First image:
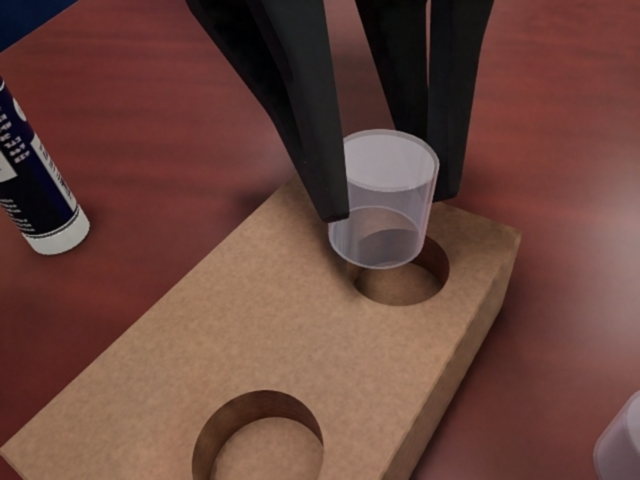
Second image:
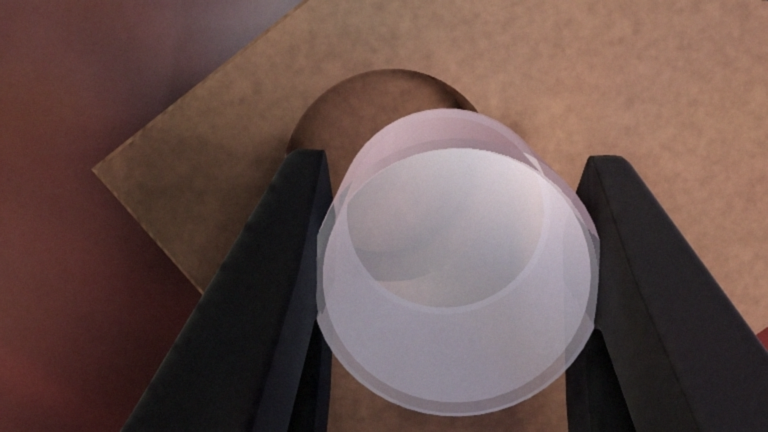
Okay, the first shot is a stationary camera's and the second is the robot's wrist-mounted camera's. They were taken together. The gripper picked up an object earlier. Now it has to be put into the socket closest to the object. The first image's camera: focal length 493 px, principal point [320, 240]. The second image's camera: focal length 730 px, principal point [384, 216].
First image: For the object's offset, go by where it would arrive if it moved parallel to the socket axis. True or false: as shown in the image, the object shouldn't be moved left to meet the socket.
True
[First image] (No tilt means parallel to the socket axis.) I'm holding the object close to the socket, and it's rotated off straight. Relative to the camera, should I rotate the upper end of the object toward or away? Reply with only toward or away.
toward
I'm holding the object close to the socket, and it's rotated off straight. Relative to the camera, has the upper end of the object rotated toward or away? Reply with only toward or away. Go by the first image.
away
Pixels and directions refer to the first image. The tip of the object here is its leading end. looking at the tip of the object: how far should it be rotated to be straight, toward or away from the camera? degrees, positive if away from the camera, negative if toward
+3°
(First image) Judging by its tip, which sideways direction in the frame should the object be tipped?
Right
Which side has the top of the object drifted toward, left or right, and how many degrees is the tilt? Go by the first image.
Right, 5°
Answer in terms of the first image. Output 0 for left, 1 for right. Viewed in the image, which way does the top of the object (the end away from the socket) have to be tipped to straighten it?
0
